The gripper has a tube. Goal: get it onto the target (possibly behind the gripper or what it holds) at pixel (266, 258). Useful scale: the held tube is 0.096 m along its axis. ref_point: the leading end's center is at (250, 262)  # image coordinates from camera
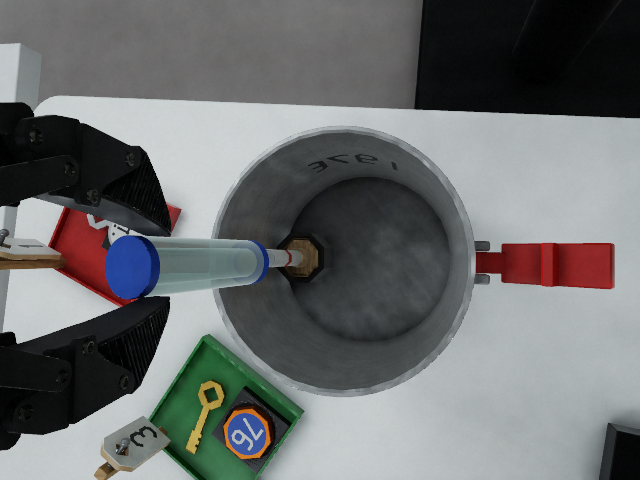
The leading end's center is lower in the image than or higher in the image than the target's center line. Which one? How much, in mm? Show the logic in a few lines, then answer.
Leading end at (250, 262), target at (266, 258)
Gap along the axis ≈ 14.2 mm
Pushed straight on, it lands at (258, 261)
Its miss has a component of 3.5 px down in the image
Scale that way ≈ 1.5 px/mm
Offset = 3.5 / 1.5 = 2.3 mm
Final answer: 2.3 mm lower
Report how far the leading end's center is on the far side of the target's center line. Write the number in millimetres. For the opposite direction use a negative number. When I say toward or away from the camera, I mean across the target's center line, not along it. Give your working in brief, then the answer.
Leading end at (250, 262), target at (266, 258)
Gap along the axis ≈ 14.2 mm
Pushed straight on, it lands at (258, 261)
Its miss has a component of 8.3 px farther from the camera
Scale that way ≈ 1.42 px/mm
Offset = 8.3 / 1.42 = 5.8 mm
Final answer: 5.8
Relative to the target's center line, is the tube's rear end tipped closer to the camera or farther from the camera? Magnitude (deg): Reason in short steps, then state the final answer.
Leading end at (250, 262)
50 mm back along its center line: (197, 264)
If it were straight, that would be at (213, 263)
The difference has a component of 17.1 px farther from the camera
At about 1.74 px/mm, that's 17.1 / 1.74 = 9.8 mm
Its rear end leans asin(9.8 / 50) = 11° that way, so its leading end points closer to the camera
Final answer: 11° farther
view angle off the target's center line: 20°
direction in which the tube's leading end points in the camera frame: [0.41, 0.02, 0.91]
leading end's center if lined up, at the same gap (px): (259, 258)
